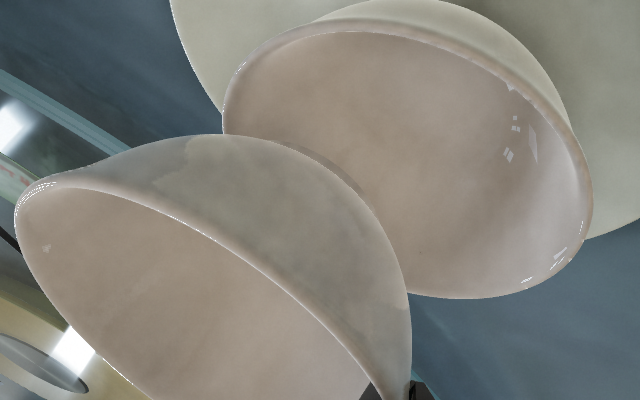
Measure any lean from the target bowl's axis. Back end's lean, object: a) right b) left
b
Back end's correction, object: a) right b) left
a
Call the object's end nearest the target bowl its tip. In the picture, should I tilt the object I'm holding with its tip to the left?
Yes
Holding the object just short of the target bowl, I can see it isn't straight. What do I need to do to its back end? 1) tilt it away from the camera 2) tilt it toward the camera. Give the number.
1
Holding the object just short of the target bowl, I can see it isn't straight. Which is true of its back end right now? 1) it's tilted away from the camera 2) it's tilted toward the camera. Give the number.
2
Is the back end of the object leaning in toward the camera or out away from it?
toward
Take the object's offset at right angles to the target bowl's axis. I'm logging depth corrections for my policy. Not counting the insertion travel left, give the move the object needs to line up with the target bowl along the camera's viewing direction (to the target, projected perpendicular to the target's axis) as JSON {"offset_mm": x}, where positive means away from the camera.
{"offset_mm": -10}
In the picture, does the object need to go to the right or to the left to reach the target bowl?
It needs to go to the right.
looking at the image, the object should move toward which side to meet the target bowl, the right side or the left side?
the right side
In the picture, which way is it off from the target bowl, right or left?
left
